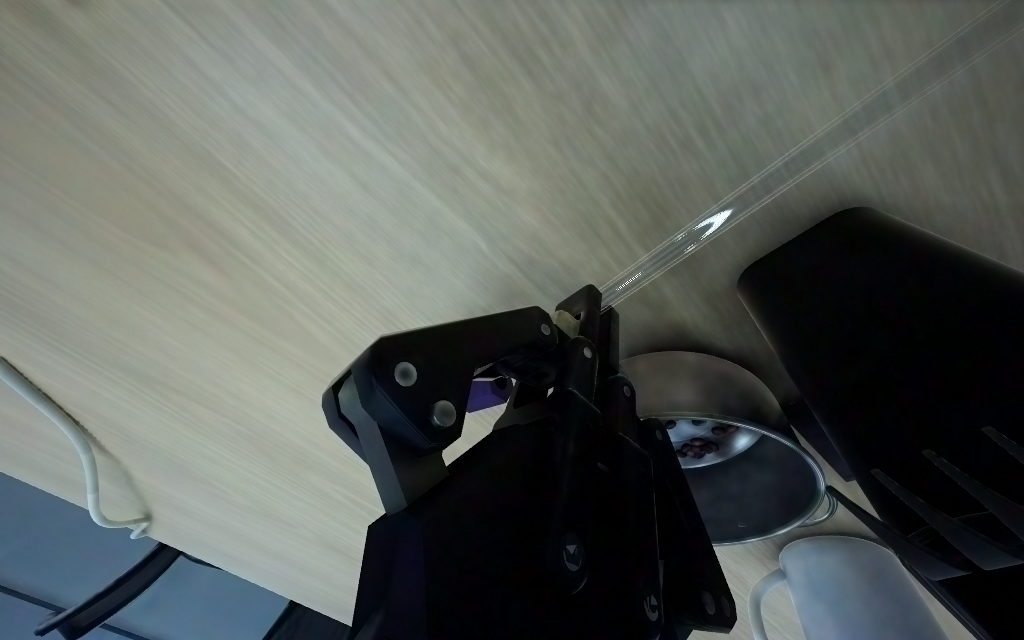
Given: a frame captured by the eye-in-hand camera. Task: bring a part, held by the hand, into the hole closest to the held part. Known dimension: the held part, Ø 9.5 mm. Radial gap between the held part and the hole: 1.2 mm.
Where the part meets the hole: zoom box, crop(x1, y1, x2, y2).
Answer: crop(450, 310, 550, 410)
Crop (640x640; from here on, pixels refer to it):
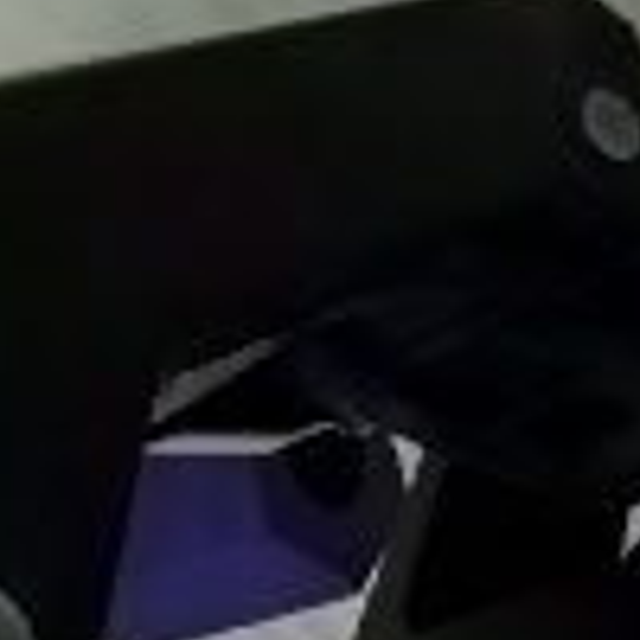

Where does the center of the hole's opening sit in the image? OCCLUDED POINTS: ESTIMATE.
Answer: [322, 438]

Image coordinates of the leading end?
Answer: [334, 384]

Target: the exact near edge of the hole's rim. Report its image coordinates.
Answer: [283, 452]

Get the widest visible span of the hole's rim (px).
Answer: 148 px

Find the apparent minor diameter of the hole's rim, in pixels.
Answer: 79 px

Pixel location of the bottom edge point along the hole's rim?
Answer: [344, 510]

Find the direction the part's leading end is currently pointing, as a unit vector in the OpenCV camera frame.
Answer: [-0.69, 0.54, 0.47]

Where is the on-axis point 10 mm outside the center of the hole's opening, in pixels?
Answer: [425, 406]

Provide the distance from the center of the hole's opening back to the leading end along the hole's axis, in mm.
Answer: 2.0 mm

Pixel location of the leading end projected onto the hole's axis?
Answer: [342, 432]

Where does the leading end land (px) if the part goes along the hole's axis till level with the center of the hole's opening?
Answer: [315, 390]

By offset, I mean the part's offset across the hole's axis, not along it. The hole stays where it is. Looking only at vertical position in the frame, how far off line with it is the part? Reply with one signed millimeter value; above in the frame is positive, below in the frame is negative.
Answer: +3.9 mm

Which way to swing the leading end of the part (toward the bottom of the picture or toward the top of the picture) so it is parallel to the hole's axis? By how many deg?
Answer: up, 14 degrees

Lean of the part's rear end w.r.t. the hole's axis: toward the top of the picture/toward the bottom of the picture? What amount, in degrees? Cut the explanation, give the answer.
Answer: up, 14 degrees
